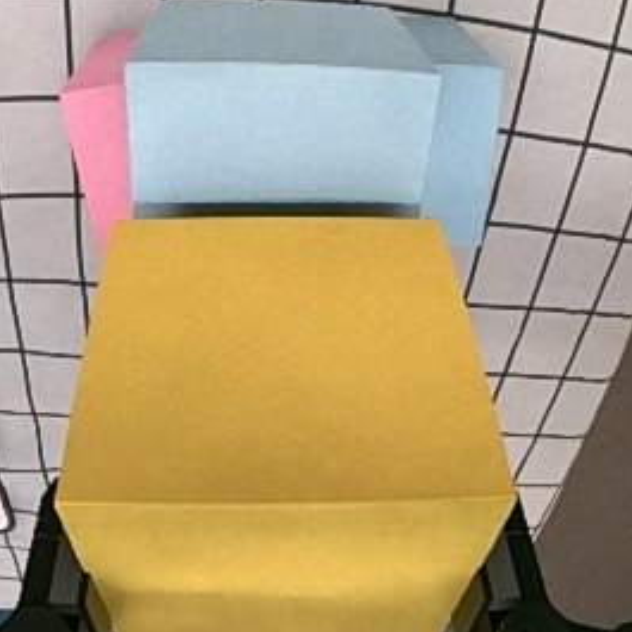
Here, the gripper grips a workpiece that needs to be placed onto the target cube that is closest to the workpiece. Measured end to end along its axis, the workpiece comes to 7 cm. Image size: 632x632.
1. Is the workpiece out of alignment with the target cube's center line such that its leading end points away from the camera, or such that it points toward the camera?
toward
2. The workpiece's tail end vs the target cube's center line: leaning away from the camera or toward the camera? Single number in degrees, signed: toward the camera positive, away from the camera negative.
-7
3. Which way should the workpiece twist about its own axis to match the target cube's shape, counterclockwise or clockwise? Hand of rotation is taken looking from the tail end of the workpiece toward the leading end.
clockwise
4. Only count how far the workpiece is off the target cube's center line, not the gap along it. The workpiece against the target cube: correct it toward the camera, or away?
toward the camera
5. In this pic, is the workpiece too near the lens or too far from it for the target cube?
Too far
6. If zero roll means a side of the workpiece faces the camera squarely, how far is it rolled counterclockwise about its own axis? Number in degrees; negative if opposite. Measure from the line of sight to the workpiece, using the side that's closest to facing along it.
-2
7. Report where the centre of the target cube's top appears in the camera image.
(278, 206)
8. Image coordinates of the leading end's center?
(275, 332)
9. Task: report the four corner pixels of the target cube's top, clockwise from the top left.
(122, 61), (446, 74), (401, 328), (139, 322)
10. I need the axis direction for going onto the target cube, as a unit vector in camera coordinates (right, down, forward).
[-0.01, -0.66, 0.75]
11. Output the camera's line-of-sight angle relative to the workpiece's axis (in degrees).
45
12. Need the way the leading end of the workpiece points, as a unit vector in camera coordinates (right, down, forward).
[-0.01, -0.75, 0.67]
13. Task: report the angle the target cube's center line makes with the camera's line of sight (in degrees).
28
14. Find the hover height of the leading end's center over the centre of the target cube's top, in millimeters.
14.0
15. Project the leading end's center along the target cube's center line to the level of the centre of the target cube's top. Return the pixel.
(273, 299)
